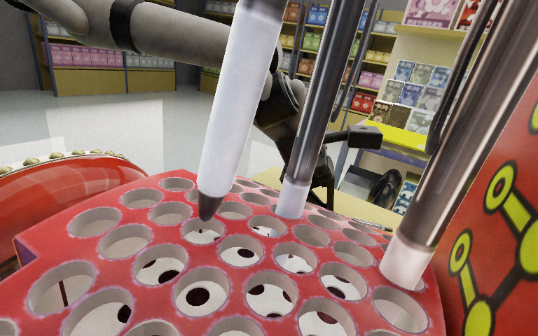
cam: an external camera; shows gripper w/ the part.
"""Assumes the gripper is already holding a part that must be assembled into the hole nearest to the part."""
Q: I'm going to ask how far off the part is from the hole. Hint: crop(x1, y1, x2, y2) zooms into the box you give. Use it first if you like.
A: crop(120, 140, 280, 300)
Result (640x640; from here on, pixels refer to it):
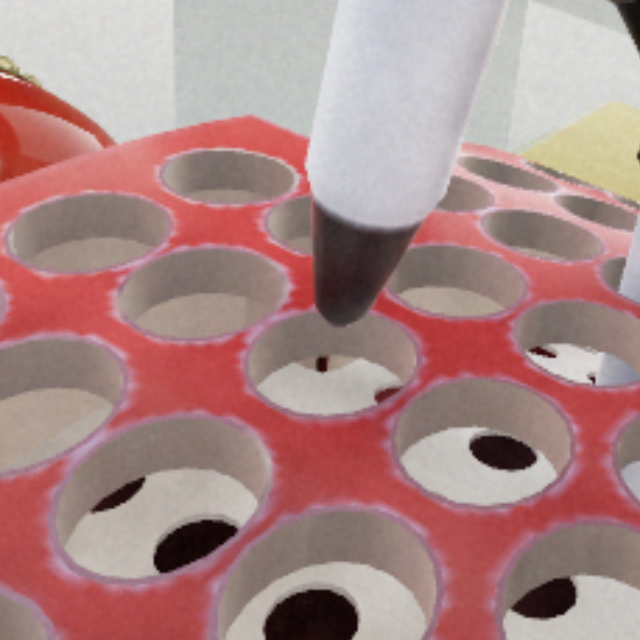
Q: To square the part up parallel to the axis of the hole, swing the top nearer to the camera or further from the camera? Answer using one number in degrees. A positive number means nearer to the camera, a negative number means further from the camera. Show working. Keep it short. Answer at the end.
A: If it were straight, the part would be seen about 53° from end-on
It's seen about 51° from end-on
Its top leans 53 - 51 = 2° nearer to the camera, so its bottom points further from the camera
=> -2
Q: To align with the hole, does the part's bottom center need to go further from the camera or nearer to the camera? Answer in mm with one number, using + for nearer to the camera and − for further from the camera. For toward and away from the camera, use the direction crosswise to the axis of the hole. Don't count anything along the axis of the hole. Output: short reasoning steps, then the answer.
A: Bottom at [338, 317], hole at [335, 360]
Gap along the axis ≈ 4.4 mm
Pushed straight in, it lands at [335, 362]
Its miss has a component of 1.7 px nearer to the camera
Scale that way ≈ 8.23 px/mm
Offset = 1.7 / 8.23 = 0.2 mm
=> -0.2
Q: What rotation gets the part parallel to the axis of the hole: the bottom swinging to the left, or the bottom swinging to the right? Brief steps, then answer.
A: Bottom at [338, 317]
20 mm back along its center line: [398, 95]
If it were straight, that would be at [354, 84]
The difference has a component of 44.2 px to the right
At about 14.69 px/mm, that's 44.2 / 14.69 = 3.0 mm
Its top leans asin(3.0 / 20) = 9° that way, so its bottom points to the left
=> right
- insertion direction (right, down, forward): [-0.16, 0.90, 0.42]
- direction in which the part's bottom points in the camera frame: [-0.31, 0.85, 0.42]
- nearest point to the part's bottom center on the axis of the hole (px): [338, 315]
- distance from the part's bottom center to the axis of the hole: 0.2 mm
